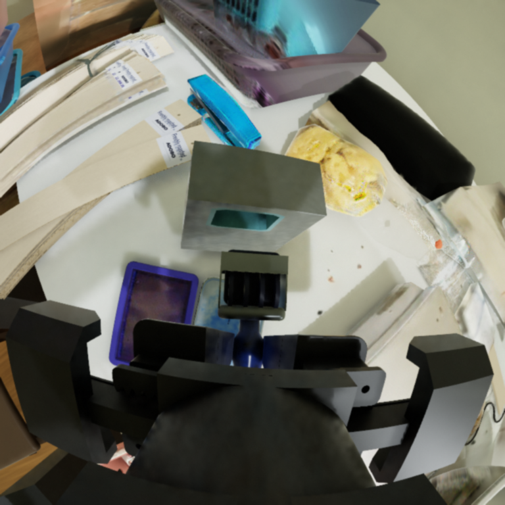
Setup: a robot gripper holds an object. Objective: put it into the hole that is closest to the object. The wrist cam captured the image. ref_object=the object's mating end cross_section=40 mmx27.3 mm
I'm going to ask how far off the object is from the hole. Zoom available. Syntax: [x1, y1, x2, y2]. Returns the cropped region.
[100, 160, 360, 420]
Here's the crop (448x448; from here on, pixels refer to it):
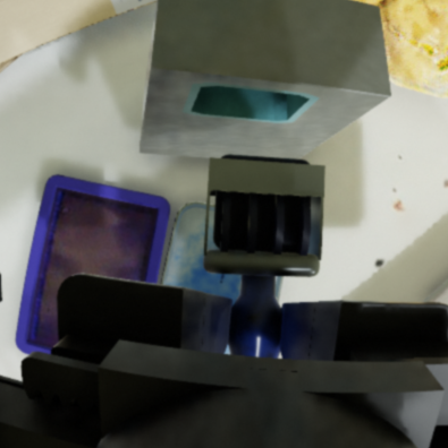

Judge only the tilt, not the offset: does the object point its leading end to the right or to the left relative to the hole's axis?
right

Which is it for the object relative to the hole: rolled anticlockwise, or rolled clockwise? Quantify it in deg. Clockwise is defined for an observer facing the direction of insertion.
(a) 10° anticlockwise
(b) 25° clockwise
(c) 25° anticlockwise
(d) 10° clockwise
a

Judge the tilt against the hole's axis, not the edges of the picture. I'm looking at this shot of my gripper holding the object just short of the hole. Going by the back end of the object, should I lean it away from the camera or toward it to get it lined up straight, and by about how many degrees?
Toward the camera, 5°

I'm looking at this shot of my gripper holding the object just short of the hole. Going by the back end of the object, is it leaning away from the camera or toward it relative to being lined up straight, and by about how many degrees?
Away from the camera, 5°

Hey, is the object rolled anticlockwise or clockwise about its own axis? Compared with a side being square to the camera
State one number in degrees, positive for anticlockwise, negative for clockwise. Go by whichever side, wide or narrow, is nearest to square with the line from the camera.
-7

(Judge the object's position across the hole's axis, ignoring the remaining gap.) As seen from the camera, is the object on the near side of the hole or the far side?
near

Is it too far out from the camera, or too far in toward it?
Too far in toward the camera, 12.9 mm.

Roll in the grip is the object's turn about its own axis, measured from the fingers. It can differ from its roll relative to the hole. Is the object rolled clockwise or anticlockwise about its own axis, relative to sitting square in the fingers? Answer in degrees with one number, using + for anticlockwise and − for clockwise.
-6
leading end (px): [264, 158]
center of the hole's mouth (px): [248, 104]
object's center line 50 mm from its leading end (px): [257, 295]
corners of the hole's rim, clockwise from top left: [202, 84], [312, 96], [285, 122], [189, 113]
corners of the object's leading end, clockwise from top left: [221, 152], [311, 158], [303, 164], [220, 158]
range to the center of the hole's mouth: 18.5 cm
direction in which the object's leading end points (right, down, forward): [0.05, -0.98, 0.17]
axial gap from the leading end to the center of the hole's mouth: 26.5 mm
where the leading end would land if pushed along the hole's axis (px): [263, 92]
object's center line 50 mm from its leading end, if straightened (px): [265, 296]
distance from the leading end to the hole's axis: 14.3 mm
